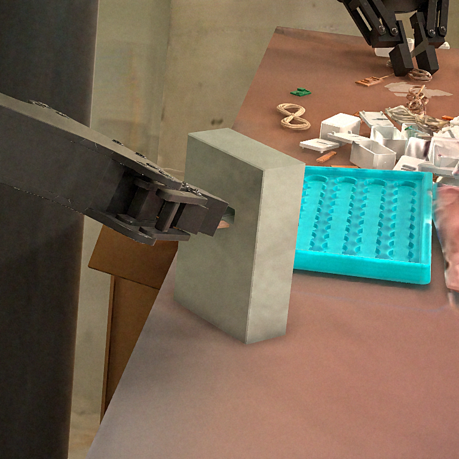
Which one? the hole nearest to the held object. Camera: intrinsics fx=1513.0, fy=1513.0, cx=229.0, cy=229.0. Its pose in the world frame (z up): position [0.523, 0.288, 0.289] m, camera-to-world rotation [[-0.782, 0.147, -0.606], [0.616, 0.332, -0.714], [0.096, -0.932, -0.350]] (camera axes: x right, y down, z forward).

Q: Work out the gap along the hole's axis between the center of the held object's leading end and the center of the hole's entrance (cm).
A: 0.1 cm

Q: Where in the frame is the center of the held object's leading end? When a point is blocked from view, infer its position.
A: (226, 223)

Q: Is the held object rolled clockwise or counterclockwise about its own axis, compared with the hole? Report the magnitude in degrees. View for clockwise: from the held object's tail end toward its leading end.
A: Unclear from this view: somewhere between 30.0 degrees clockwise and 7.0 degrees counterclockwise. I'd look again from closer, or from another side.

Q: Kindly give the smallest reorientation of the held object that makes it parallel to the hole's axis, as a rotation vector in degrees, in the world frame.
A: [0, 4, 0]

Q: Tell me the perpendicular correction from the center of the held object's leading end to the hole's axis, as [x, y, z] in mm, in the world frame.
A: [0.0, -1.5, 3.8]

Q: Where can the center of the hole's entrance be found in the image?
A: (227, 213)

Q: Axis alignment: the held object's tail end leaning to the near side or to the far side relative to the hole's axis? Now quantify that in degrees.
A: Hard to tell from this view: somewhere between 14.0 degrees to the near side and 16.0 degrees to the far side. I'd look again from closer, or from another side.

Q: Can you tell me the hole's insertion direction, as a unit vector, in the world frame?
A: [-1.00, 0.00, 0.00]

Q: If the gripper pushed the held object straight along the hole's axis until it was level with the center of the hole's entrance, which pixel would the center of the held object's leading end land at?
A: (228, 223)

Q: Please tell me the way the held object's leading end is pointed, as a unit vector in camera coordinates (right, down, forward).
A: [0.77, -0.09, 0.63]

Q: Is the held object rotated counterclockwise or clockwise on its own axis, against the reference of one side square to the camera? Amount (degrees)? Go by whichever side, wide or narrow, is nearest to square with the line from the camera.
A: Can't tell exactly from this view: somewhere between 53.0 degrees clockwise and 15.0 degrees clockwise. A closer look or another angle would help.

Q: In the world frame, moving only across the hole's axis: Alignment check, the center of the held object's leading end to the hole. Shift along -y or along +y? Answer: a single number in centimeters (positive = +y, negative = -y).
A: -0.2
